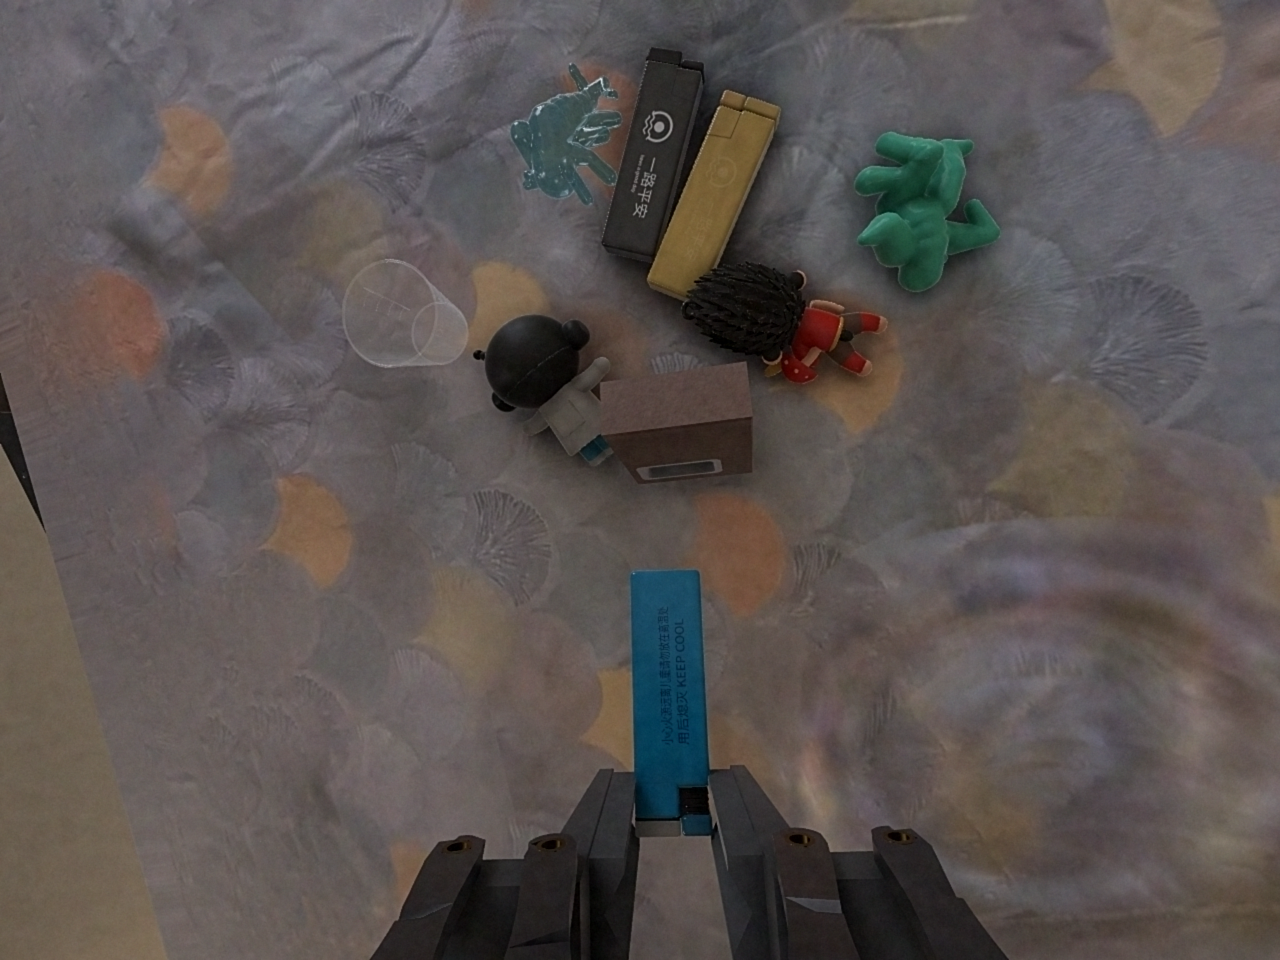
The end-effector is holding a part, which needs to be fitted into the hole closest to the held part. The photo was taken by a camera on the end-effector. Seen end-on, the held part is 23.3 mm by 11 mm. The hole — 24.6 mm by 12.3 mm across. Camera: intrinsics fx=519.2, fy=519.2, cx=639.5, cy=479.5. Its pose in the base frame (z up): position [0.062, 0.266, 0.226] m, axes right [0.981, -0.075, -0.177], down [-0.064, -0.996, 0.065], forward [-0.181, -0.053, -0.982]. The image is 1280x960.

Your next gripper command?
Tilt the part's tail end 5° closer to the camera, pivoting on its leading end. Roll it 9° counterclockwise, as seen from its tail end. Shift the part 8 mm right. Then push it straight in.
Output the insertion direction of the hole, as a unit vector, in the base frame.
[-0.04, 0.94, -0.35]
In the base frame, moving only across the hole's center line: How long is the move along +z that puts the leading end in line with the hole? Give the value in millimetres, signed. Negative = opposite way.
-1
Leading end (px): (664, 570)
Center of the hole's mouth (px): (679, 470)
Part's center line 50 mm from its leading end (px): (670, 729)
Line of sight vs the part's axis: 88°
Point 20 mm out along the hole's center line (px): (683, 524)
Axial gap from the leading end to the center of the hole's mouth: 36 mm
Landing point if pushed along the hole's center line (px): (659, 471)
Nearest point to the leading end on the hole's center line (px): (686, 569)
